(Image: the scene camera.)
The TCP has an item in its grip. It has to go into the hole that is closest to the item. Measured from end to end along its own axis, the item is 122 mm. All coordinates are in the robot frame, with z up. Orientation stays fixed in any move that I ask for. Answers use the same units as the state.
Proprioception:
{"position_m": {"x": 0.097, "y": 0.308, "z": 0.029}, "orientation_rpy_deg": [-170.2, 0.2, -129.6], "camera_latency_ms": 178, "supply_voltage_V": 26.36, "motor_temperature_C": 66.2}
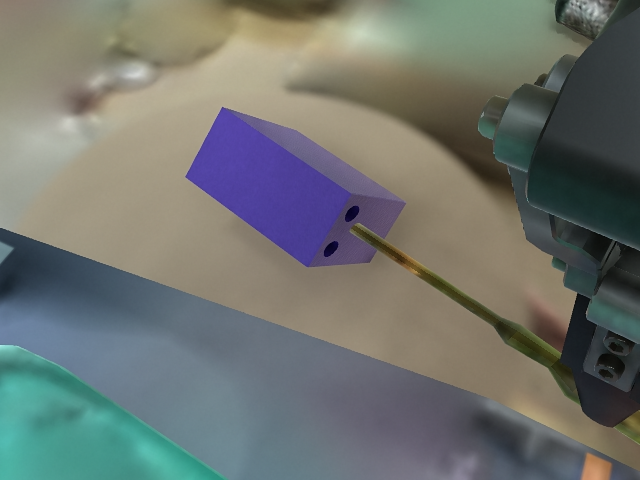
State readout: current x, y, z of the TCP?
{"x": 0.097, "y": 0.308, "z": 0.029}
